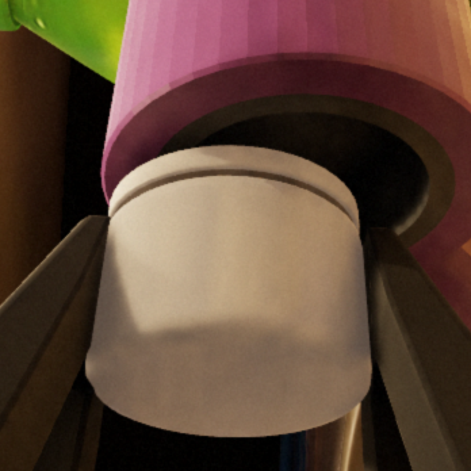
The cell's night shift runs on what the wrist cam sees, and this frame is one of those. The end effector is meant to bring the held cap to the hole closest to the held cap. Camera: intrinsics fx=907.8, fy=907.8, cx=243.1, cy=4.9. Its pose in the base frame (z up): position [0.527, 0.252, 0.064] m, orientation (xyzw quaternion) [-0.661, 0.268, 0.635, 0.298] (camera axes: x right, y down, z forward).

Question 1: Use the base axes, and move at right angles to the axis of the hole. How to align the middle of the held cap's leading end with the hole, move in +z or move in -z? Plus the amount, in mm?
8.2 mm -z

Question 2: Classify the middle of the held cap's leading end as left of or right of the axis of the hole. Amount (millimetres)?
8.3 mm left

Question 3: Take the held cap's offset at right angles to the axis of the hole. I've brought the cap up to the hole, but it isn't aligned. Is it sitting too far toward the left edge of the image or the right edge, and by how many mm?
The left edge, 8.3 mm

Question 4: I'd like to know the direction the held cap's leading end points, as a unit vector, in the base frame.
[0.06, 1.00, 0.01]

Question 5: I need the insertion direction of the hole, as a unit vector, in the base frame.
[0.01, 1.00, 0.00]

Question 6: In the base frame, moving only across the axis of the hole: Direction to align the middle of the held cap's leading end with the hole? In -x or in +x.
+x

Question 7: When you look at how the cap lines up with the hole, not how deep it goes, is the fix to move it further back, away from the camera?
No

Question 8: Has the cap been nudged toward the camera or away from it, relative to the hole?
Away from it

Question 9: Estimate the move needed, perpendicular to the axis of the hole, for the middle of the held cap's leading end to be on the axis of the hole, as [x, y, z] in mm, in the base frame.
[1.8, 0.0, -8.2]

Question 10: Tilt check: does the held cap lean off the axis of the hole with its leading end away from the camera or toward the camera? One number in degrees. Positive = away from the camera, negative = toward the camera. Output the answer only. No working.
-3
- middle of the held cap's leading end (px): [233, 215]
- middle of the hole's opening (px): [301, 193]
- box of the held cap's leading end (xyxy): [109, 144, 357, 273]
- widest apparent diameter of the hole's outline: 255 px
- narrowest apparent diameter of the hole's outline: 149 px
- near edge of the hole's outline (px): [305, 111]
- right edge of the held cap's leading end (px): [357, 216]
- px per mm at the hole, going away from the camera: 4.7
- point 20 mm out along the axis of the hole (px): [305, 348]
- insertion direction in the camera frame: [0.02, -0.69, 0.73]
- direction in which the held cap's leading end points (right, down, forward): [0.02, -0.72, 0.69]
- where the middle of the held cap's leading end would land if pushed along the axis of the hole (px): [234, 198]
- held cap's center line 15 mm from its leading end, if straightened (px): [229, 330]
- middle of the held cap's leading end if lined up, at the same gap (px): [301, 210]
